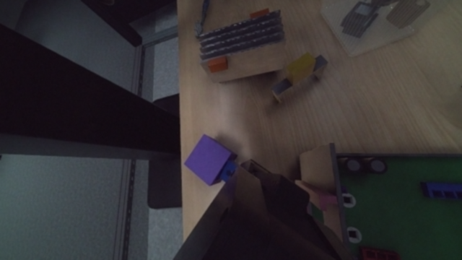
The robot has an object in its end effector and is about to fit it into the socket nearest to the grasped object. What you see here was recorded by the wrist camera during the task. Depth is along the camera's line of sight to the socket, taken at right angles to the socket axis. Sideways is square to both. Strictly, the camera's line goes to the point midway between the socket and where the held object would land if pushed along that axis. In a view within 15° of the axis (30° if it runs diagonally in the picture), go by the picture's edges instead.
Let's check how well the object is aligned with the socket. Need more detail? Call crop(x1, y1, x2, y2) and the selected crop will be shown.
crop(170, 110, 270, 210)
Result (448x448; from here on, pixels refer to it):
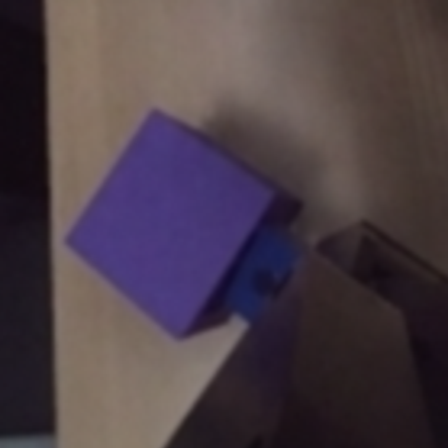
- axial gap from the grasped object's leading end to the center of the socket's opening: 2.0 mm
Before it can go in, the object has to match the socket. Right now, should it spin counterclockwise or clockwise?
clockwise
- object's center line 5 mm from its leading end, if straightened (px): [267, 271]
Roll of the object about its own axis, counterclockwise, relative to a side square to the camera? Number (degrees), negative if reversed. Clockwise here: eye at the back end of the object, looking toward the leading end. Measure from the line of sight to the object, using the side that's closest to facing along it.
+25.8
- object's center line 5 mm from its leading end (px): [265, 271]
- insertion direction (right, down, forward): [-0.79, -0.50, 0.35]
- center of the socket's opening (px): [240, 267]
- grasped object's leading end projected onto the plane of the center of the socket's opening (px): [248, 257]
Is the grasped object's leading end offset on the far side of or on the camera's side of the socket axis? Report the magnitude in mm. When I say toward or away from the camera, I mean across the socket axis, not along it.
Unclear from this view: probably between 6.0 mm to the camera's side and 10.0 mm to the far side. I'd look again from closer, or from another side.
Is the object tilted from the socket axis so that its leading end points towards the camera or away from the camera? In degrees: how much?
14.0 deg away
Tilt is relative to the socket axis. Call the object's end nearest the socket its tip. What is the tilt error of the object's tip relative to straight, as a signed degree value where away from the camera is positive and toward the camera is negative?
+14.0°
